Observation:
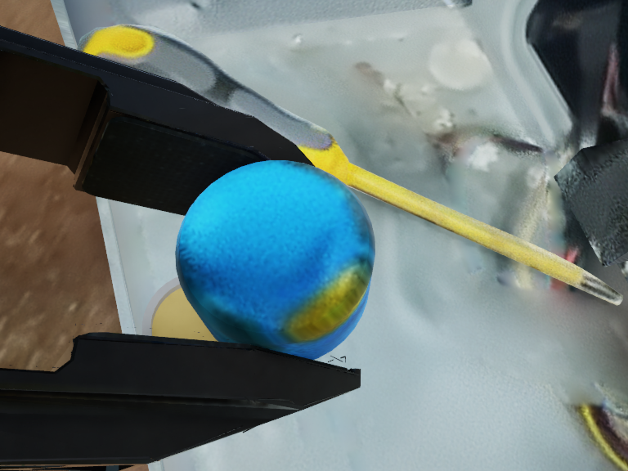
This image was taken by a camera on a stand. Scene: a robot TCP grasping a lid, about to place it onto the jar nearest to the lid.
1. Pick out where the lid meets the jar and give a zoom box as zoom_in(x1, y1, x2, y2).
zoom_in(90, 101, 460, 471)
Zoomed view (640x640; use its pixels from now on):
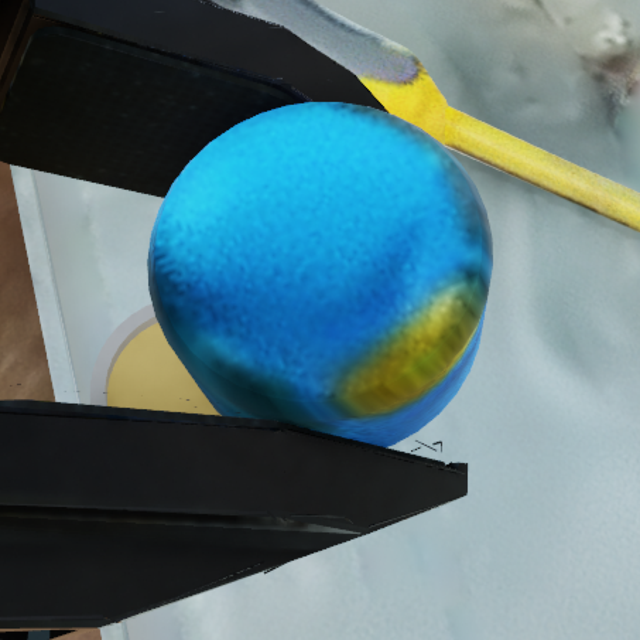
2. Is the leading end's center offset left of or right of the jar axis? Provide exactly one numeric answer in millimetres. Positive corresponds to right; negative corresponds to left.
+17
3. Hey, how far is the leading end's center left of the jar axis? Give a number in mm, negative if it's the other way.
-17
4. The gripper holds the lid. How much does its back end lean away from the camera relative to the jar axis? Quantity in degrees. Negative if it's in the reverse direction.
-1
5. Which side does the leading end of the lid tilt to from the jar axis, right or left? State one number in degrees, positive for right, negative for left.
+10
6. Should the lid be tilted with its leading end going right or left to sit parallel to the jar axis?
left
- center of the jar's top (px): x=190, y=385
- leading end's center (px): x=333, y=310
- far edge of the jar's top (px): x=200, y=294
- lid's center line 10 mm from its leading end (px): x=325, y=276
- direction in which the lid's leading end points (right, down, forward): [0.03, 0.42, 0.91]
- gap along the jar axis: 33 mm
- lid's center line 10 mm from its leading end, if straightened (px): x=342, y=275
